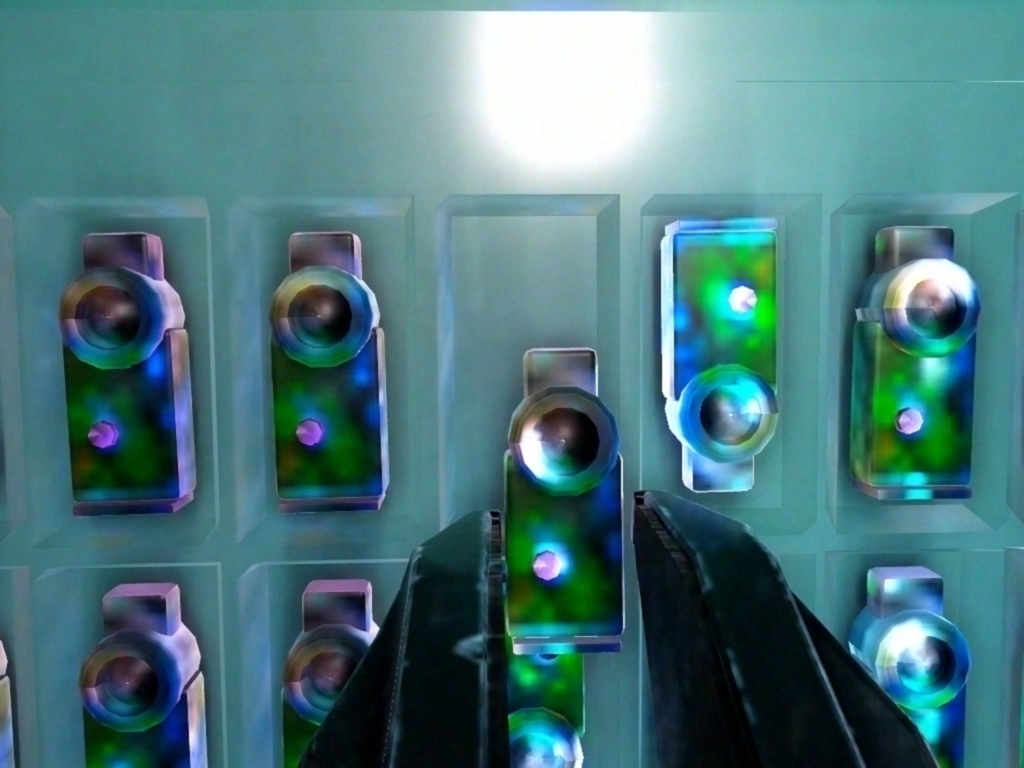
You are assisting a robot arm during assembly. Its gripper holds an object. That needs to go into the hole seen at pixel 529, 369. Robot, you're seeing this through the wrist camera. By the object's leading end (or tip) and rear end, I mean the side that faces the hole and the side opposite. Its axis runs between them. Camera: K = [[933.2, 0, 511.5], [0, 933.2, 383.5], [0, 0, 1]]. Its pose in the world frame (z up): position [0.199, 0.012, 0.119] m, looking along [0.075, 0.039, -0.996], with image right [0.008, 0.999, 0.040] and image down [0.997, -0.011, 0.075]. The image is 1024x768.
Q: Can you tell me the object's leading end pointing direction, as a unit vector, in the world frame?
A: [0.05, 0.02, -1.00]
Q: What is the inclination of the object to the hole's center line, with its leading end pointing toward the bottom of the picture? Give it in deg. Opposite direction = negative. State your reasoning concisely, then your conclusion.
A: Leading end at (560, 490)
10 mm back along its center line: (566, 504)
If it were straight, that would be at (568, 508)
The difference has a component of 4.3 px toward the top of the picture
At about 9.39 px/mm, that's 4.3 / 9.39 = 0.5 mm
Its rear end leans asin(0.5 / 10) = 3° that way, so its leading end points toward the bottom of the picture
So: 3
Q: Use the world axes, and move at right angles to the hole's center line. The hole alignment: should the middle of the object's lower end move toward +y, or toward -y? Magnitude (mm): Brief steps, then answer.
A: Move to the right ≈ -3.5 mm, along [0.01, 1.00, 0.00]
Move toward the bottom of the picture ≈ -13.9 mm, along [1.00, -0.01, 0.00]
y: -3.5 × 1.0 + -13.9 × -0.01 = -3.4 mm
So: 3.4 mm -y
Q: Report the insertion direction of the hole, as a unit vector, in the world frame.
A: [0.00, 0.00, -1.00]
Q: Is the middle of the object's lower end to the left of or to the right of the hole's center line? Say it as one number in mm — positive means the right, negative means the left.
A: 3.5
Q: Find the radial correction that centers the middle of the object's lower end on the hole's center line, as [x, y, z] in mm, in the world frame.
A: [-13.9, -3.3, 0.0]
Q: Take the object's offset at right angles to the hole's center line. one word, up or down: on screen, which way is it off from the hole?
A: down
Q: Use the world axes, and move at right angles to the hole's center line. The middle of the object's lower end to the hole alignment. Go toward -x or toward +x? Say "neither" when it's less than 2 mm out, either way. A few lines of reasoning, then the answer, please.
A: Move to the right ≈ -3.5 mm, along [0.01, 1.00, 0.00]
Move toward the bottom of the picture ≈ -13.9 mm, along [1.00, -0.01, 0.00]
x: -3.5 × 0.01 + -13.9 × 1.0 = -13.9 mm
So: -x
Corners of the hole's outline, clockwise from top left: (434, 194), (620, 193), (620, 538), (439, 541)
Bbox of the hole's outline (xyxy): [434, 193, 620, 541]
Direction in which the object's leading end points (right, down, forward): [-0.02, -0.03, 1.00]
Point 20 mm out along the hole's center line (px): (541, 381)
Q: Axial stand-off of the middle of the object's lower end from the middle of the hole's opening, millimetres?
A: Can't tell exactly when looking along the axis: roughly 0 to 5 mm. A look from the side would help.
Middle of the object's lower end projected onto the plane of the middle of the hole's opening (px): (557, 486)
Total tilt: 3°
